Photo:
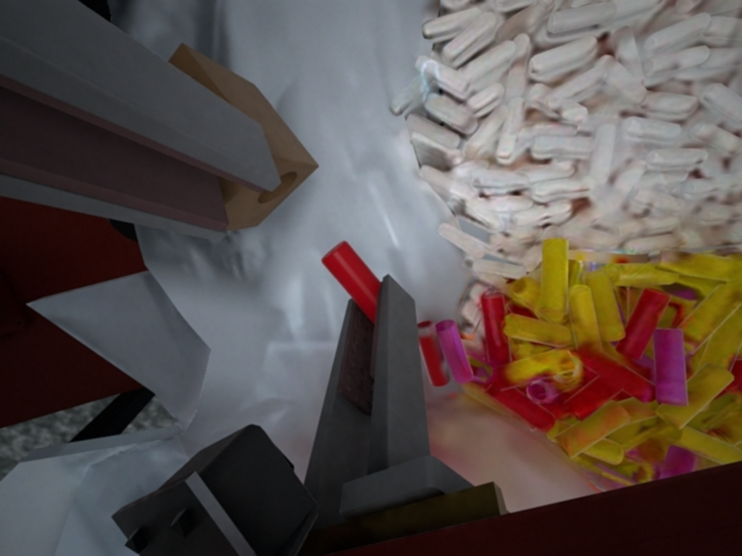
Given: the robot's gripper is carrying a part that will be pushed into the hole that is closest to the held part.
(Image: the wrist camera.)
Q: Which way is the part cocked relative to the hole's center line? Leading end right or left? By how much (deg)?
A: Left, 1°

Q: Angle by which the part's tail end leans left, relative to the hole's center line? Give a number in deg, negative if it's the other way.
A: -1
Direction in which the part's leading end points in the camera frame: [-0.62, -0.75, -0.24]
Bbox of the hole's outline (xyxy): [257, 171, 297, 203]
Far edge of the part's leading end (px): [331, 248]

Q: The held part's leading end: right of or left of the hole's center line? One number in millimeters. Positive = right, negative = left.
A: 2

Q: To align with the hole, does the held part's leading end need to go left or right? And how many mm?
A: Left, 2 mm
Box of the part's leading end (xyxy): [320, 239, 345, 260]
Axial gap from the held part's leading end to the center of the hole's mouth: 33 mm
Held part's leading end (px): [332, 250]

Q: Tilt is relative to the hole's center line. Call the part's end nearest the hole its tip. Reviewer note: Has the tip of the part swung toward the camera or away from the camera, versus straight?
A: The tip has swung 11° toward the camera.
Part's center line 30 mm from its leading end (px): [373, 298]

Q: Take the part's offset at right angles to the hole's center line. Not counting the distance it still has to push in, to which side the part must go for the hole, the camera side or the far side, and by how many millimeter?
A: To the camera side, 12 mm.
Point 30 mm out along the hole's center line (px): [323, 244]
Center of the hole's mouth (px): [277, 187]
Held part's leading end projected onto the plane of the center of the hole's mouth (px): [286, 192]
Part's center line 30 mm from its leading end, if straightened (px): [374, 301]
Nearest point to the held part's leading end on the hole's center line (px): [328, 250]
